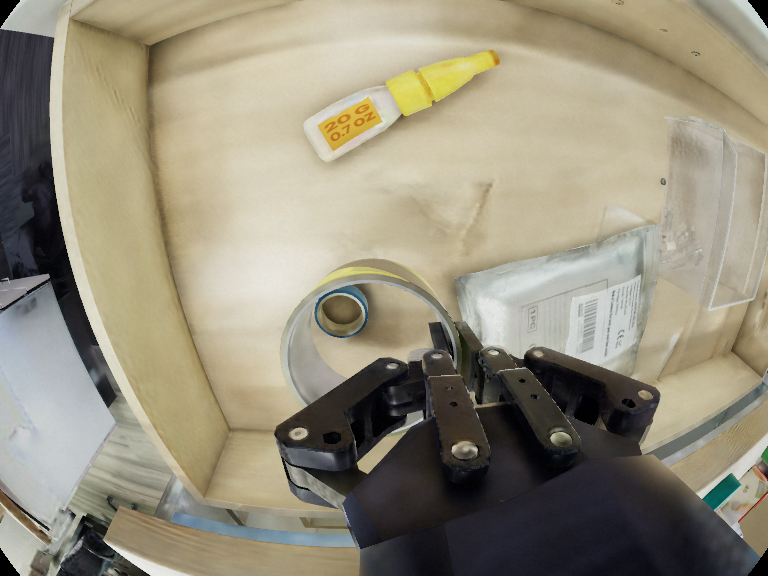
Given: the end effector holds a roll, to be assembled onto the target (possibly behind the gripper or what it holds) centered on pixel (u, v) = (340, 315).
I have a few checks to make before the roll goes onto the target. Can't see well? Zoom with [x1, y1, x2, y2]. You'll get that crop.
[280, 220, 480, 420]
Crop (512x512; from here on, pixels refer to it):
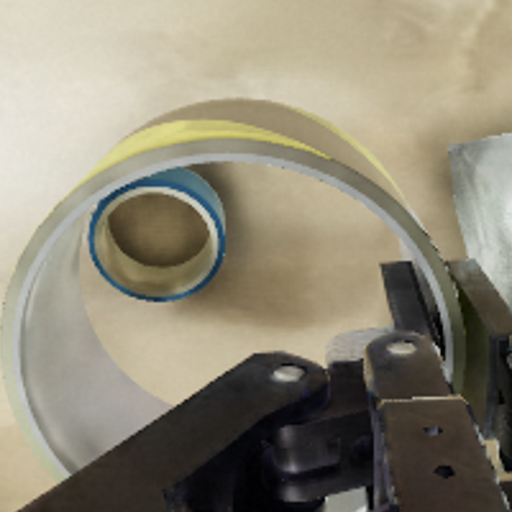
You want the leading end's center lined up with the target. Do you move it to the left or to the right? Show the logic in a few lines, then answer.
Leading end at (239, 277), target at (156, 243)
Gap along the axis ≈ 9.9 mm
Pushed straight on, it lands at (239, 257)
Its miss has a component of 83.9 px to the right
Scale that way ≈ 4.01 px/mm
Offset = 83.9 / 4.01 = 20.9 mm
Answer: left
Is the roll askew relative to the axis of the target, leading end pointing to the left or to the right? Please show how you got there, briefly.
Leading end at (239, 277)
30 mm back along its center line: (234, 326)
If it were straight, that would be at (241, 350)
The difference has a component of 8.9 px to the left
At about 4.84 px/mm, that's 8.9 / 4.84 = 1.8 mm
Its back end leans asin(1.8 / 30) = 3° that way, so its leading end points to the right
Answer: right
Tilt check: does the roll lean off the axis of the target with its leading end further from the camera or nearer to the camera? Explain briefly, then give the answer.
Leading end at (239, 277)
30 mm back along its center line: (234, 326)
If it were straight, that would be at (241, 350)
The difference has a component of 21.8 px nearer to the camera
At about 3.97 px/mm, that's 21.8 / 3.97 = 5.5 mm
Its back end leans asin(5.5 / 30) = 11° that way, so its leading end points further from the camera
Answer: further
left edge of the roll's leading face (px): (62, 260)
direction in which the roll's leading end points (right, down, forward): [0.00, -0.21, 0.98]
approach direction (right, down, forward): [-0.04, -0.39, 0.92]
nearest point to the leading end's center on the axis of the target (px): (152, 262)
